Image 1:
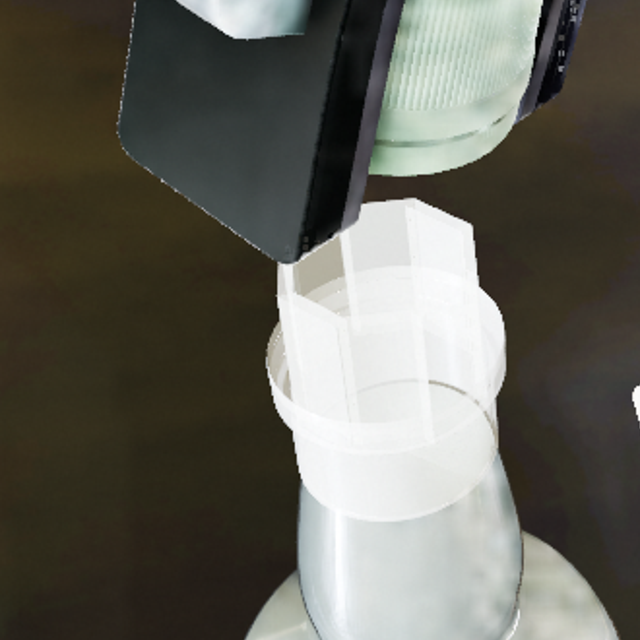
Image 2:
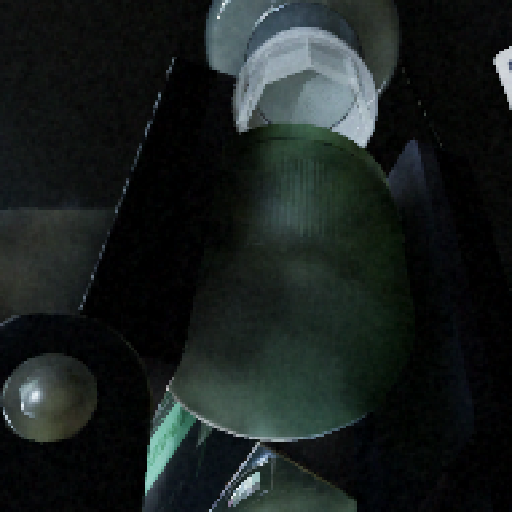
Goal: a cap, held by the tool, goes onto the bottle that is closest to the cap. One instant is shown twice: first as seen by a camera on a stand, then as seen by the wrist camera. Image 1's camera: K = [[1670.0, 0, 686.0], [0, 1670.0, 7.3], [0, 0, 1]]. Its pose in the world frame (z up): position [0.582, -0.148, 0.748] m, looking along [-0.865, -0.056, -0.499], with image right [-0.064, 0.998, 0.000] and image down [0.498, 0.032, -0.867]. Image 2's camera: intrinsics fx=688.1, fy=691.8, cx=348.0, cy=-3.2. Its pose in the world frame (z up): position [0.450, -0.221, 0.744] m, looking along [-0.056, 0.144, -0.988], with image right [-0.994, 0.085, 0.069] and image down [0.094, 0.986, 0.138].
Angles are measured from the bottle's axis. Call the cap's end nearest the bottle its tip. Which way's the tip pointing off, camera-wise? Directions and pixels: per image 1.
Away from the camera.

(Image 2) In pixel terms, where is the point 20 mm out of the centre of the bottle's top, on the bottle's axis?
(307, 179)

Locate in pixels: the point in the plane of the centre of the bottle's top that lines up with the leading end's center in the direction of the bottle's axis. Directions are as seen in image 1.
(402, 276)

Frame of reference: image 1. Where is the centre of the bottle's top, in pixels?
(377, 259)

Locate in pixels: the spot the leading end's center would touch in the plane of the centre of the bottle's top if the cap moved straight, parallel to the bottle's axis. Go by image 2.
(291, 147)

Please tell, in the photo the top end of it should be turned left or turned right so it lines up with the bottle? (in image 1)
left

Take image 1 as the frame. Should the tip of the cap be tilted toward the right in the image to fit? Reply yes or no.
yes

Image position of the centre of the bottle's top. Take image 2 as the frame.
(306, 126)

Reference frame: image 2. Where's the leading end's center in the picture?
(289, 212)

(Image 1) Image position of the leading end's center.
(382, 89)

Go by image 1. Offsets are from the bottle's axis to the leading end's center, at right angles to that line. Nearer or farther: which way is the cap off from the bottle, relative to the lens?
Nearer

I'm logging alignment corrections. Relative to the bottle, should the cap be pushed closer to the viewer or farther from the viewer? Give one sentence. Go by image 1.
It should be pushed farther from the viewer.

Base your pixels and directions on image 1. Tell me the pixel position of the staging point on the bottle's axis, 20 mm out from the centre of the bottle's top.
(357, 90)

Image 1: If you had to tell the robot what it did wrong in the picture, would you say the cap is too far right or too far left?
I'd say it's too far right.

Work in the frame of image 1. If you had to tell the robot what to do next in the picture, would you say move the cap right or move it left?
I'd say move it left.

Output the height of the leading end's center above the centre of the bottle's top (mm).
21.9 mm

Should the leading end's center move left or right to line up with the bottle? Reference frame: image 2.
Right
